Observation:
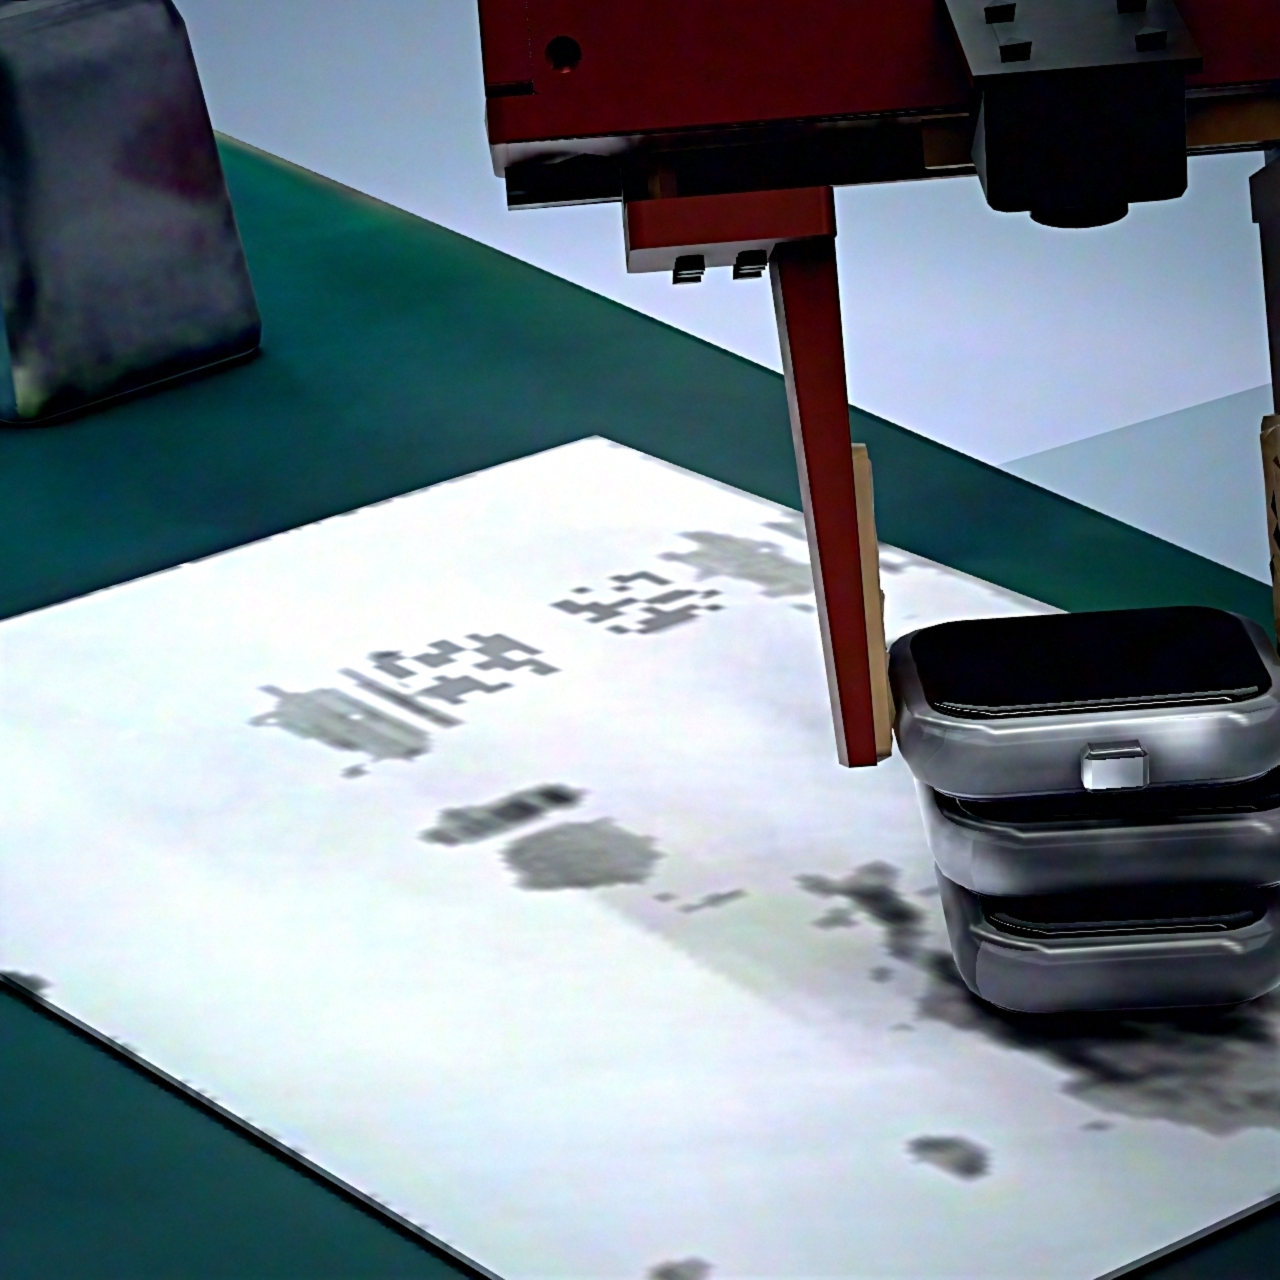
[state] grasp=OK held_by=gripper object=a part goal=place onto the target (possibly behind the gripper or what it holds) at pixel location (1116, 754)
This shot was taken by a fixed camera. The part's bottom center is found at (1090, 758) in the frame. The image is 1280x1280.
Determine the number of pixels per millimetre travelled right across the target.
7.7

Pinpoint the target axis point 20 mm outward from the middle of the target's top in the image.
(1116, 611)

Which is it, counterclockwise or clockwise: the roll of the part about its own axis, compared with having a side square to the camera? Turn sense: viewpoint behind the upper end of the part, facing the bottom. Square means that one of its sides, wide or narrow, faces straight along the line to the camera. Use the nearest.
counterclockwise

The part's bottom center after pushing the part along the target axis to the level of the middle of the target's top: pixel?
(1090, 770)

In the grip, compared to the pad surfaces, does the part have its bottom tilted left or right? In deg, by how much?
left, 1.0 degrees

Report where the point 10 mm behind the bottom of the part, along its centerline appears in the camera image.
(1088, 685)

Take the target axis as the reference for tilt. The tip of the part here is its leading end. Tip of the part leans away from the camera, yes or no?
No

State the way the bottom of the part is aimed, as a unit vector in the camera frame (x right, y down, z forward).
[0.05, 0.94, 0.33]

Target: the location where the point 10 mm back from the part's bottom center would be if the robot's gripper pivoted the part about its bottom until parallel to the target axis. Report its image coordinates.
(1090, 686)

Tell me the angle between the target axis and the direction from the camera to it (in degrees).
67.0 degrees

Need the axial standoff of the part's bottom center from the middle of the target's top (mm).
1.8 mm

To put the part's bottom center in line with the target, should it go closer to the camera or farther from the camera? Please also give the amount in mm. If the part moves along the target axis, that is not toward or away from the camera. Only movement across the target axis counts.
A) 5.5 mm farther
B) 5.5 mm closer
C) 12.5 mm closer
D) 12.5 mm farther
A

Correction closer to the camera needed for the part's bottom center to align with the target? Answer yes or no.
no

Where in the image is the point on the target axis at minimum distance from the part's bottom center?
(1116, 741)
